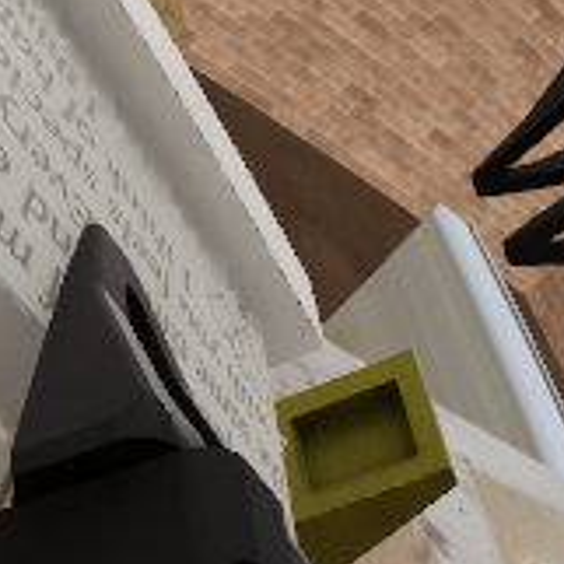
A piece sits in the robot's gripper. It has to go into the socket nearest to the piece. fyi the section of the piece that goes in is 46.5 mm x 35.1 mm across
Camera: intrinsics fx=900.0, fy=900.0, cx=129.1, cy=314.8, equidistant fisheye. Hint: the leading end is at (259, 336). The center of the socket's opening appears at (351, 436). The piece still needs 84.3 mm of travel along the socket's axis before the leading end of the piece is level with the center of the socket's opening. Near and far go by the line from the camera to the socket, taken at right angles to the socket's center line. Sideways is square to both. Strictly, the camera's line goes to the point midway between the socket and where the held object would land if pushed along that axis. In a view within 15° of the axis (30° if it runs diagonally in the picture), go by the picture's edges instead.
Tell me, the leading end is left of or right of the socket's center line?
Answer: Left
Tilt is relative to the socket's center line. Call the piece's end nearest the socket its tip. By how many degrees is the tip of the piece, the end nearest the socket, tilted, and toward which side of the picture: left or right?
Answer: 2° to the left
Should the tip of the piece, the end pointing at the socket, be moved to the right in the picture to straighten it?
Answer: Yes
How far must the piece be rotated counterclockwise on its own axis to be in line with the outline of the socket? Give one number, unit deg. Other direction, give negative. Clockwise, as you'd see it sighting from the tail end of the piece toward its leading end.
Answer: 0
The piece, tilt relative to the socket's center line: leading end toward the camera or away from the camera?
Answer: Toward
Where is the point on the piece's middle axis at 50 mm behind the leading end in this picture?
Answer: (200, 245)
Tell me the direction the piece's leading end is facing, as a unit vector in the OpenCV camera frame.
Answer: [0.48, 0.62, 0.62]
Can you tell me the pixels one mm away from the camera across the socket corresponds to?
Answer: 1.9
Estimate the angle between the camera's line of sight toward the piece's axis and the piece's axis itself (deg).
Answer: 46°
